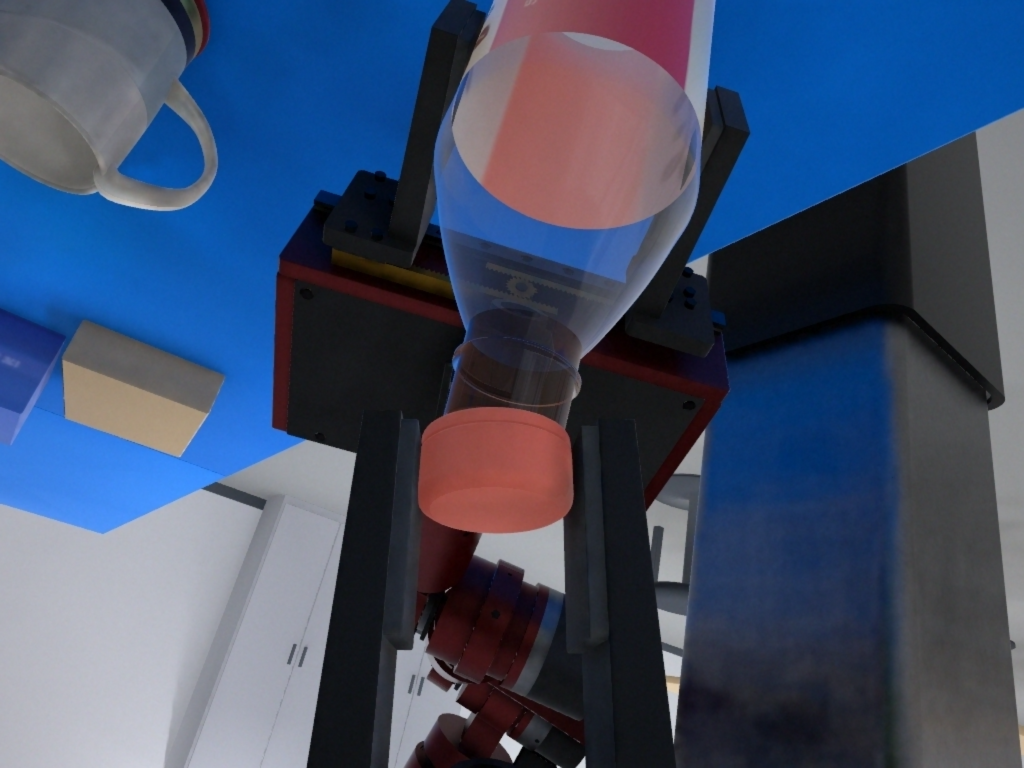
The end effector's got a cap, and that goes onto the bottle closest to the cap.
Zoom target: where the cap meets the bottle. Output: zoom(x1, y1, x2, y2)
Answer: zoom(340, 300, 600, 560)
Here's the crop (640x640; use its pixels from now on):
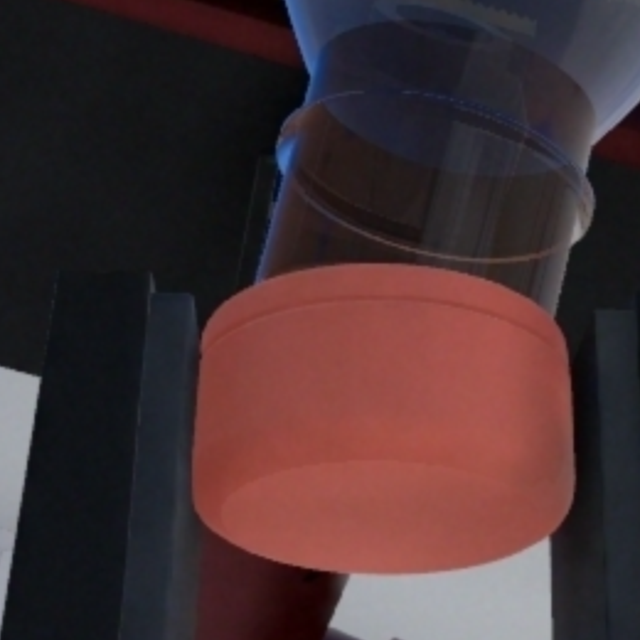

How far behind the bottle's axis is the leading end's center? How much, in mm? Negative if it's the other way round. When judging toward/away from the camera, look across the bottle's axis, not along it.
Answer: -4.7

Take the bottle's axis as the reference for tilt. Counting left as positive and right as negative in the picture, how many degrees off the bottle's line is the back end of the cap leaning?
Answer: -11.0°

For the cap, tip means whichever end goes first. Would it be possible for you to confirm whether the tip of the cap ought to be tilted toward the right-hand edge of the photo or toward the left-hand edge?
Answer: It ought to be tilted toward the right-hand edge.

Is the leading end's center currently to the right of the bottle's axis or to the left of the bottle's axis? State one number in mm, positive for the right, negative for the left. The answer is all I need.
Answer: -0.8

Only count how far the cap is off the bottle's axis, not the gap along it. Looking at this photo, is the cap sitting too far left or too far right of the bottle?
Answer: It's sitting too far left.

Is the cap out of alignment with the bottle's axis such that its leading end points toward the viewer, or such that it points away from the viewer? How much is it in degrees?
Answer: away, 5.9°

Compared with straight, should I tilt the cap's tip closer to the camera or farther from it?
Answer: Closer to the camera.

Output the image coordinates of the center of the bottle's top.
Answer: [399, 325]

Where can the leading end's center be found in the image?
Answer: [384, 345]

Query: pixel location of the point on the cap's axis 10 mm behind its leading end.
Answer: [381, 461]

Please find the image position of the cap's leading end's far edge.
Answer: [370, 418]

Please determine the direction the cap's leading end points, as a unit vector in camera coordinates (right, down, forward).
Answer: [0.01, -0.86, 0.51]

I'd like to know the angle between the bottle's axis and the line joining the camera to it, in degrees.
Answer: 68.6°

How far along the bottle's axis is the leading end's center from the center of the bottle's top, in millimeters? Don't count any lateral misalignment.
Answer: 3.8 mm

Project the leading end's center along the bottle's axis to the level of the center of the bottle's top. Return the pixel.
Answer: [394, 303]

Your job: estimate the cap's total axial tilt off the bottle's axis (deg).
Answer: 12.5°
